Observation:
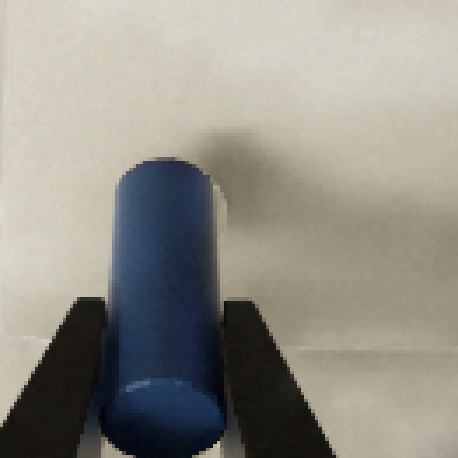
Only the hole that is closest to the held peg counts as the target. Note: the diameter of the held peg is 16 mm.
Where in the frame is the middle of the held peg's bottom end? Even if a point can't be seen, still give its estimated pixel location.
(164, 197)
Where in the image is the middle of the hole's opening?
(177, 212)
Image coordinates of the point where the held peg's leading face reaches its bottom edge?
(165, 236)
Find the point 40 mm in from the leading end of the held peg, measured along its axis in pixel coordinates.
(163, 374)
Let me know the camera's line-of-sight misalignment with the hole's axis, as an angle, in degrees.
10 degrees
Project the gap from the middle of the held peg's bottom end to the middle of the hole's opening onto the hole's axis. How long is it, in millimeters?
Can't tell exactly when looking along the axis: probably 3 to 24 mm. A look from the side would settle it.
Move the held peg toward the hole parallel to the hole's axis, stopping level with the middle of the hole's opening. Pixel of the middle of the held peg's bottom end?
(165, 183)
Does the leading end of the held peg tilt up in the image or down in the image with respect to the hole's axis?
Up
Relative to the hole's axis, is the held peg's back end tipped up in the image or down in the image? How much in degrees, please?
Down, 28 degrees
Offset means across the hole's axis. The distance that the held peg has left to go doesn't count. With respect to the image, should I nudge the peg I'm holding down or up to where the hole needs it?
down
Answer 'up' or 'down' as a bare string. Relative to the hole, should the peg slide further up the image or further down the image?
down
